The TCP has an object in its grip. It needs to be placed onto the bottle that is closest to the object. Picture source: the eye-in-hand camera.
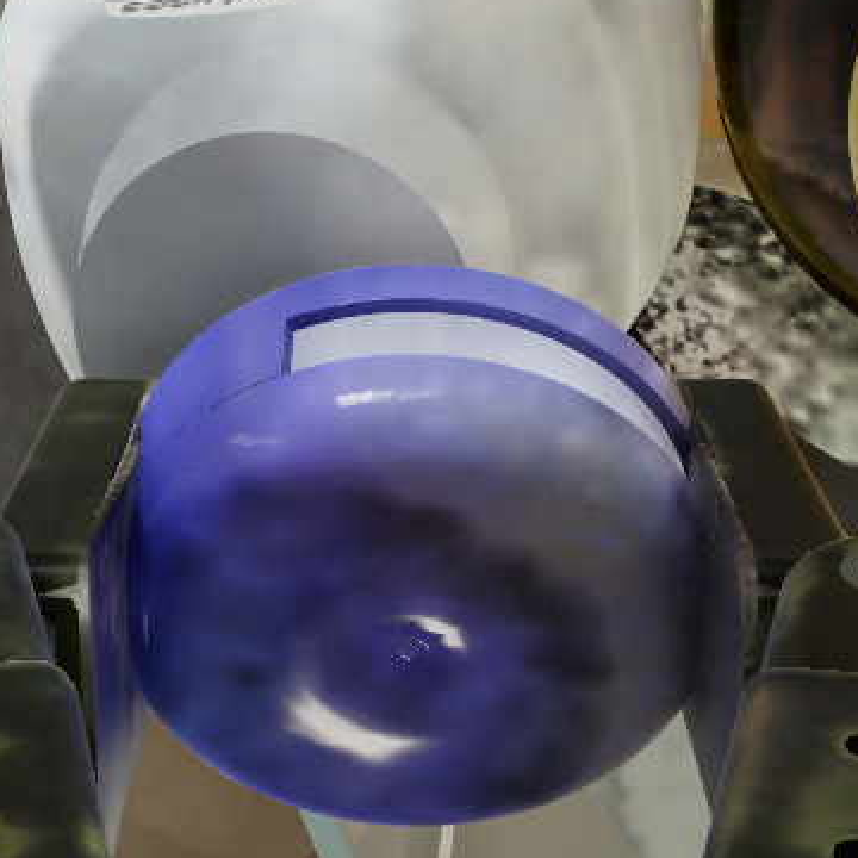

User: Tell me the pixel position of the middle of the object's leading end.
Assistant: (416, 488)
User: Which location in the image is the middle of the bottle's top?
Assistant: (272, 327)
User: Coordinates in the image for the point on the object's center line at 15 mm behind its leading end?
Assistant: (413, 647)
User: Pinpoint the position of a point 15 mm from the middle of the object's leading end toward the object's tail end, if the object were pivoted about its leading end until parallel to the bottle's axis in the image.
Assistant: (396, 591)
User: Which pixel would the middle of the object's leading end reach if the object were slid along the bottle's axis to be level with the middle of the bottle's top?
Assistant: (429, 418)
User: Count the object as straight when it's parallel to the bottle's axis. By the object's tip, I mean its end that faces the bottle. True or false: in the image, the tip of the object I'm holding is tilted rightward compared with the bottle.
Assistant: False
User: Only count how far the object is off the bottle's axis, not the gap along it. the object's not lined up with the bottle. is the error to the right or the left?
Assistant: to the right
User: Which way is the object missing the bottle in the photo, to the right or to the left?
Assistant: It's missing it to the right.
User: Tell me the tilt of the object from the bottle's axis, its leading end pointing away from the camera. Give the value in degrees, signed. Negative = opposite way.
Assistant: -15
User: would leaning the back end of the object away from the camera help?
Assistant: no
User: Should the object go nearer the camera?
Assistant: Yes
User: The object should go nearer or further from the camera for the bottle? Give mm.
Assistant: Nearer, 4 mm.
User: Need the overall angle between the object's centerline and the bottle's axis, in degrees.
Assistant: 17 degrees
